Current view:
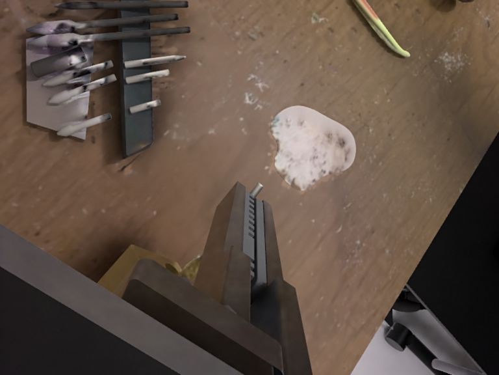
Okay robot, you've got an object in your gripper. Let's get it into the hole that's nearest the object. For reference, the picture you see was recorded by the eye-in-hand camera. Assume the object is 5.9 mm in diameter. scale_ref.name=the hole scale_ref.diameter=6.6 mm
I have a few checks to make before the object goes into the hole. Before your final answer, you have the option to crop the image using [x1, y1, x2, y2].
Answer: [140, 230, 240, 330]
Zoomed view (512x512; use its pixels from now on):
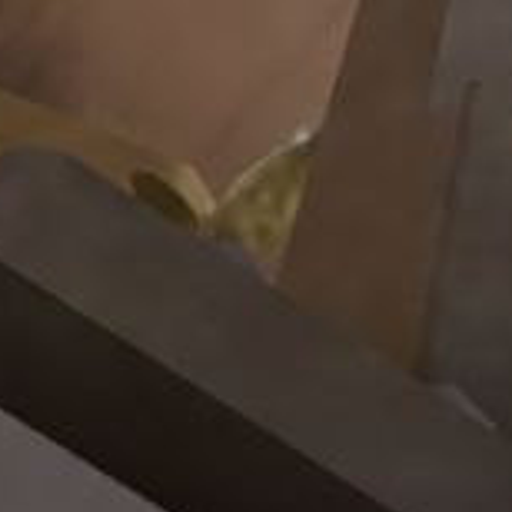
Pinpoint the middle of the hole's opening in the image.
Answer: [165, 203]
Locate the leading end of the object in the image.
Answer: [226, 257]
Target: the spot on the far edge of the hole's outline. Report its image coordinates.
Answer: [177, 191]
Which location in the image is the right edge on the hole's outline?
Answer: [199, 234]
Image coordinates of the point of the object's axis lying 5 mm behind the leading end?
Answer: [267, 204]
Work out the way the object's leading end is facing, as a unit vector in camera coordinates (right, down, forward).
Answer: [-0.60, 0.78, 0.15]
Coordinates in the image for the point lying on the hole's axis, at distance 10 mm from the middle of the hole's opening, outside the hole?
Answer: [255, 104]
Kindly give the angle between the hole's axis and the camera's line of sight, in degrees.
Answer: 69.5
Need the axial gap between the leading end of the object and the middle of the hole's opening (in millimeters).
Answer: 1.4
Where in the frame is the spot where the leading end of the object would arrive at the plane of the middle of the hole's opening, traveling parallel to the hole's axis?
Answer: [213, 271]
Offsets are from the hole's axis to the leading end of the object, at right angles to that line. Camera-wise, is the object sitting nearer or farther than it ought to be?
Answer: nearer
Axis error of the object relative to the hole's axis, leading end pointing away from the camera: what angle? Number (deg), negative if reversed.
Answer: 2.0
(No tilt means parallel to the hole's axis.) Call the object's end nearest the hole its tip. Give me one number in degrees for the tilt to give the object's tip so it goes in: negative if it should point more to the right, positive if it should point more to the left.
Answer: +4.6°
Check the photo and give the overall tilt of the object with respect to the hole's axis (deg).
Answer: 5.1
